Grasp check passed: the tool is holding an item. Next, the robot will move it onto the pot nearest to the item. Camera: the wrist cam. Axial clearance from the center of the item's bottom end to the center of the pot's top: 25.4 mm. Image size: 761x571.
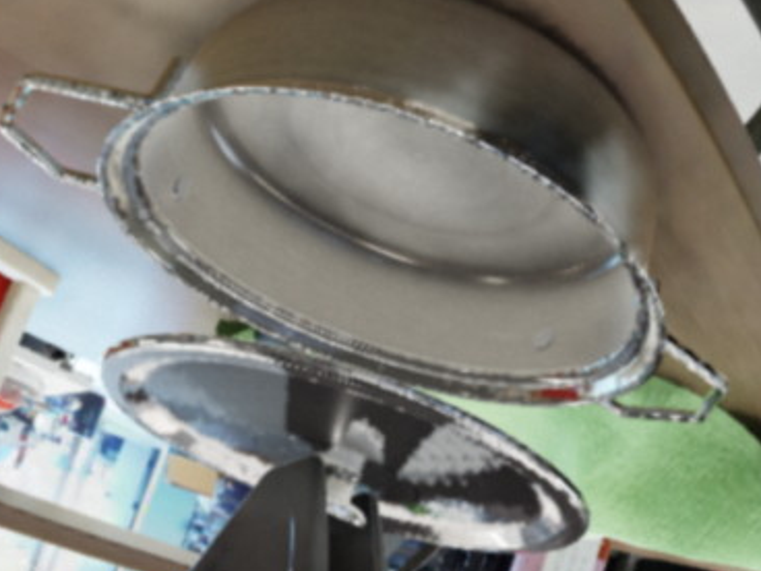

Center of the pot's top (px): (368, 289)
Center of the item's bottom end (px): (339, 458)
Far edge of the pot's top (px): (345, 366)
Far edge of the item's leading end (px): (319, 502)
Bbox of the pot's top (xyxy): [96, 89, 667, 407]
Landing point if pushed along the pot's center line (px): (380, 341)
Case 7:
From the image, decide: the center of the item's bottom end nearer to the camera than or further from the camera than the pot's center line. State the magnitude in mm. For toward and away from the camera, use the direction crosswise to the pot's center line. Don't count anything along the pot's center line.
24 mm further
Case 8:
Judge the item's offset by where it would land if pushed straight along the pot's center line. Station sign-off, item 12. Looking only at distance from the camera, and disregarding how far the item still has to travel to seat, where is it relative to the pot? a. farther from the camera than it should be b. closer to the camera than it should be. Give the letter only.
a
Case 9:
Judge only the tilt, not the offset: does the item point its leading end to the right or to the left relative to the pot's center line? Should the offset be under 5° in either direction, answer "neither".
neither
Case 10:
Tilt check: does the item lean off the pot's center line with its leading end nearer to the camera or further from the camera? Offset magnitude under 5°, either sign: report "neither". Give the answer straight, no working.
Further
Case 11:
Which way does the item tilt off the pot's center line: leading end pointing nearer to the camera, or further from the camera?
Further
